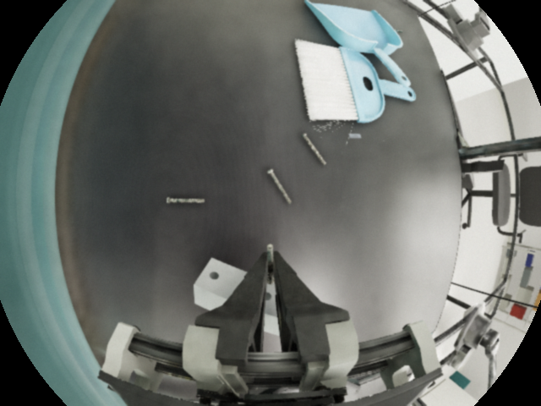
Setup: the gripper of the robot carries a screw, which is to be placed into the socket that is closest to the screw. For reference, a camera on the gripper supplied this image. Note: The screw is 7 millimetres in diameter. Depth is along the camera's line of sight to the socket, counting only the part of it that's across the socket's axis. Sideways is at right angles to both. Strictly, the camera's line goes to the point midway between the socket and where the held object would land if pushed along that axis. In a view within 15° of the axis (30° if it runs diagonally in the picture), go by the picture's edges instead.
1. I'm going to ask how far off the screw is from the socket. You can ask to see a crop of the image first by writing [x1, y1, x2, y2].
[230, 220, 330, 320]
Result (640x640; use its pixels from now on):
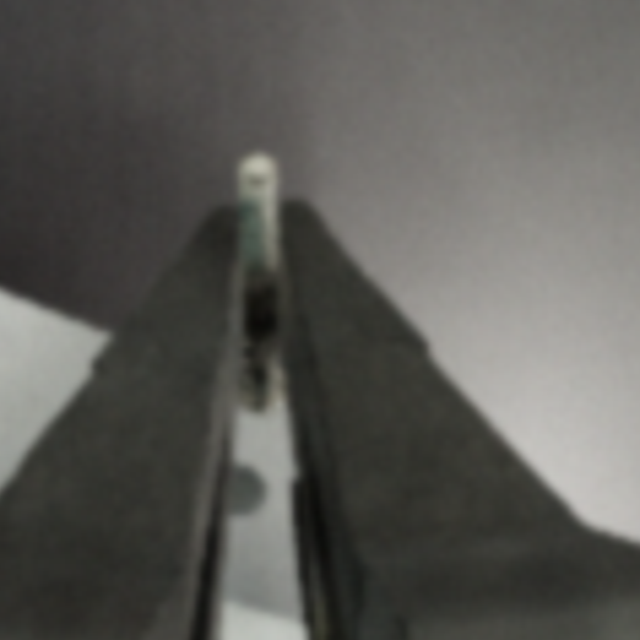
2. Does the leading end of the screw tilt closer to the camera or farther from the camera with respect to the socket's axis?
farther
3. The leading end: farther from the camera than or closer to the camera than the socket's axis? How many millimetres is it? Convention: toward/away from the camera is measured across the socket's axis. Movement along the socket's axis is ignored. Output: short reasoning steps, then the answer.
Leading end at (262, 398), socket at (237, 489)
Gap along the axis ≈ 15.3 mm
Pushed straight in, it lands at (233, 461)
Its miss has a component of 23.5 px farther from the camera
Scale that way ≈ 6.04 px/mm
Offset = 23.5 / 6.04 = 3.9 mm
=> 3.9 mm farther
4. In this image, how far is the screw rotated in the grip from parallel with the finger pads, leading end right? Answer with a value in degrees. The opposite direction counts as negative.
1
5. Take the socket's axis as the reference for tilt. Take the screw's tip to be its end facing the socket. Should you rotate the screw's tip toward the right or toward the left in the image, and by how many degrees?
Toward the left, 14°
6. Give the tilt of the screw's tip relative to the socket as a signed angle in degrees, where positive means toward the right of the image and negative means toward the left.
+14°
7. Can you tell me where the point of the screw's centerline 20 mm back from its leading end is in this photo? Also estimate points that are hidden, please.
(260, 302)
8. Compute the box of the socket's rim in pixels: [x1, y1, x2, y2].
[206, 463, 268, 515]
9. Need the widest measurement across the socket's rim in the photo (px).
63
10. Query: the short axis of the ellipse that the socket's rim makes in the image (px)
51
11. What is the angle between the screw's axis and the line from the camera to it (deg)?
34
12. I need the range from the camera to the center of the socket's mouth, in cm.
17.3 cm
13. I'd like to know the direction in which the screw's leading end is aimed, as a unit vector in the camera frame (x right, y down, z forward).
[0.01, 0.84, 0.55]
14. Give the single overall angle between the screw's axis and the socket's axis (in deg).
15
